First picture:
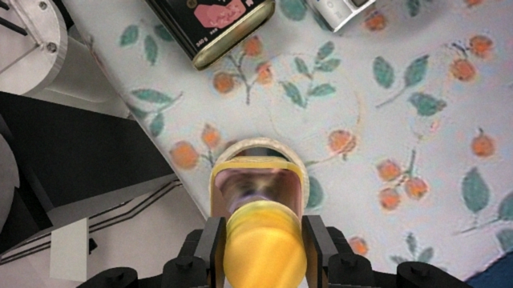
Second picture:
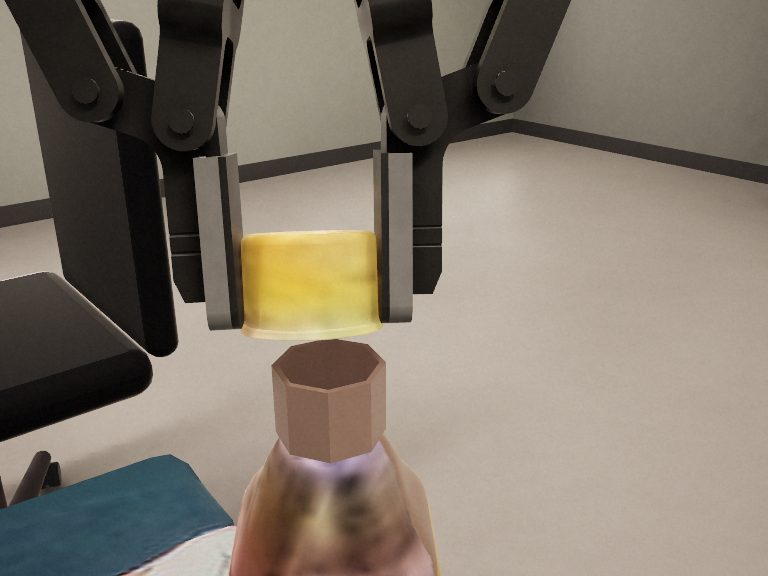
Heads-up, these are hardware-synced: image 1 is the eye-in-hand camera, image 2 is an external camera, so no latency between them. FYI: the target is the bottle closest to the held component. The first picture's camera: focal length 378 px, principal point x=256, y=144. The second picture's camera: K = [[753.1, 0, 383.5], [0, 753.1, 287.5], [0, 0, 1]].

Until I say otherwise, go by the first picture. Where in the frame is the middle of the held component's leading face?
x=263, y=235
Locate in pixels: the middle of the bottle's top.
x=255, y=230
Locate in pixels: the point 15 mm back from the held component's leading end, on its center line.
x=264, y=256
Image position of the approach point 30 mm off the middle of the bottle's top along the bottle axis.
x=254, y=248
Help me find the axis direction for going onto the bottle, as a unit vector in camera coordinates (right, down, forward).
[0.01, 0.01, 1.00]
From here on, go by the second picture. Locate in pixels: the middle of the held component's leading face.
x=312, y=329
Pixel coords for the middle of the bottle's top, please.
x=329, y=363
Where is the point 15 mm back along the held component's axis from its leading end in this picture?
x=309, y=264
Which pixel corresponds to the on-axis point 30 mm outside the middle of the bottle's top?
x=325, y=243
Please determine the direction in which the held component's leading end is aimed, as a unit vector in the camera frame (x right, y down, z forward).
[0.03, 0.99, 0.10]
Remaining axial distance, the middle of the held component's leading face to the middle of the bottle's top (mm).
9 mm
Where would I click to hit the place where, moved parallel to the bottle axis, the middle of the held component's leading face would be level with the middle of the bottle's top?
x=314, y=364
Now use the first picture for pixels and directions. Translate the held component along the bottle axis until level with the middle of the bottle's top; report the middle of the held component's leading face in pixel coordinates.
x=263, y=230
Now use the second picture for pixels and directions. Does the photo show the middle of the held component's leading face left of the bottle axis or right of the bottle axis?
left
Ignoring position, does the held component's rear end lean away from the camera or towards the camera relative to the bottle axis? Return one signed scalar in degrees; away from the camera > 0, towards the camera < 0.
17.1
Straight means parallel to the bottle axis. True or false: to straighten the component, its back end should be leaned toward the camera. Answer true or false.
true
